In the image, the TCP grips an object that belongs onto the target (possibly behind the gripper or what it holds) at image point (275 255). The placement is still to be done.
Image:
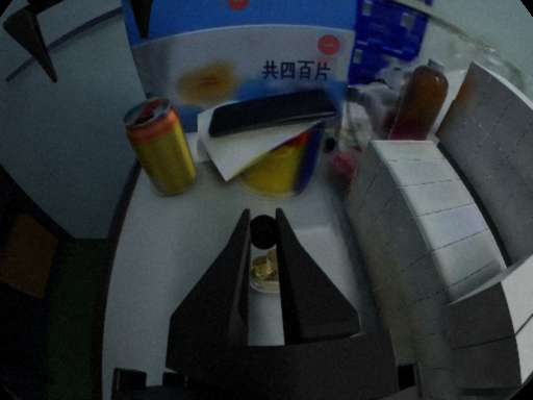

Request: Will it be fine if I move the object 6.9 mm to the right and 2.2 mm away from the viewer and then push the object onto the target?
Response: No. Tilt the object's tail end 12° toward the viewer, pivoting on its bottom. Then make that move, and slide it straight on.
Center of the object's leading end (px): (264, 239)
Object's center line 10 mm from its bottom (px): (263, 228)
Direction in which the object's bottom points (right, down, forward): [0.01, 0.75, 0.66]
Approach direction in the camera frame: [0.02, 0.59, 0.80]
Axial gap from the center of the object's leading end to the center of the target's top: 30.3 mm
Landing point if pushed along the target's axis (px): (265, 258)
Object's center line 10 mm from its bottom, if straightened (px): (263, 231)
